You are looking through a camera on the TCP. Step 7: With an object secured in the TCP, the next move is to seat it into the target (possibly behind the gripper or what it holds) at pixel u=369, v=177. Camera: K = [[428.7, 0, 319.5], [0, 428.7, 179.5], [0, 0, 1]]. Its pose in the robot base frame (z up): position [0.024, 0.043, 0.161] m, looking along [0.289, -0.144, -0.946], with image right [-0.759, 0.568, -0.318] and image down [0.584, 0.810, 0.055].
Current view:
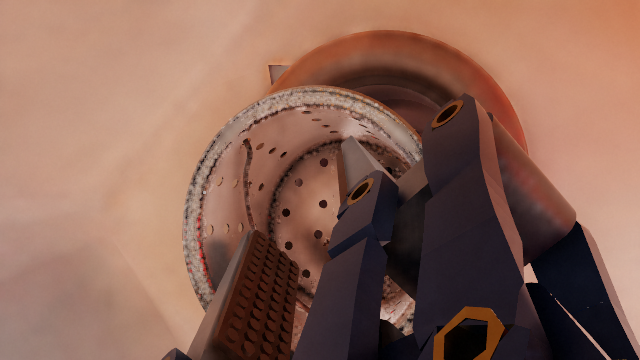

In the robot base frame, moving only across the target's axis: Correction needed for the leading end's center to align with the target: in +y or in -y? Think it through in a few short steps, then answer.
Move right ≈ 5.4 mm, along [-0.80, 0.60, 0.00]
Move down in the image ≈ -16.3 mm, along [0.60, 0.80, 0.00]
y: 5.4 × 0.6 + -16.3 × 0.8 = -9.8 mm
=> -y

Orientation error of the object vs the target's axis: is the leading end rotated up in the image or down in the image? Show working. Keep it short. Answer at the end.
Leading end at [346, 223]
30 mm back along its center line: [317, 227]
If it were straight, that would be at [320, 239]
The difference has a component of 11.9 px up in the image
At about 3.34 px/mm, that's 11.9 / 3.34 = 3.6 mm
Its back end leans asin(3.6 / 30) = 7° that way, so its leading end points down in the image
=> Down

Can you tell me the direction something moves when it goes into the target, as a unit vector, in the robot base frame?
[0.00, 0.00, -1.00]

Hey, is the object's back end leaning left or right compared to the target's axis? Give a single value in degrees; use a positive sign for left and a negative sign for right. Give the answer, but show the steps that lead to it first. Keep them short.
Leading end at [346, 223]
30 mm back along its center line: [317, 227]
If it were straight, that would be at [320, 239]
The difference has a component of 3.1 px left
At about 3.2 px/mm, that's 3.1 / 3.2 = 1.0 mm
Its back end leans asin(1.0 / 30) = 2° that way, so its leading end points right
=> 2

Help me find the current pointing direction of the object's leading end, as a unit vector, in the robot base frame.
[0.05, 0.11, -0.99]

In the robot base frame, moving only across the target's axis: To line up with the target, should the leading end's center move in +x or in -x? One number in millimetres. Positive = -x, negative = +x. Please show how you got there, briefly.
Move right ≈ 5.4 mm, along [-0.80, 0.60, 0.00]
Move down in the image ≈ -16.3 mm, along [0.60, 0.80, 0.00]
x: 5.4 × -0.8 + -16.3 × 0.6 = -14.1 mm
=> 14.1

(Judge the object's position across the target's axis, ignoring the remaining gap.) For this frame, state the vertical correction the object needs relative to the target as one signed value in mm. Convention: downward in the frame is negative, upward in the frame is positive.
+16.3 mm

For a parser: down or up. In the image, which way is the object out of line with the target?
down

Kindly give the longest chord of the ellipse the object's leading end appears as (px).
175

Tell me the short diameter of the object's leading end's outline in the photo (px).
166

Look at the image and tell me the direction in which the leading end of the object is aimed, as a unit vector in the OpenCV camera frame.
[0.35, 0.06, 0.94]

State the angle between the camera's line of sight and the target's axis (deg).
12

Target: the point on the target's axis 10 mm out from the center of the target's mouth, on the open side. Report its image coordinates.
[364, 178]

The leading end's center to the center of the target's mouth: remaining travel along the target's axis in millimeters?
Hard to tell from nearly end-on: roughly 7 to 25 mm. A look from the side would help.

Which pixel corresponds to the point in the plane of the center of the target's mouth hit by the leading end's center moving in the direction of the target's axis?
[356, 218]

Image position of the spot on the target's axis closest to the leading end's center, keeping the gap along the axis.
[361, 179]
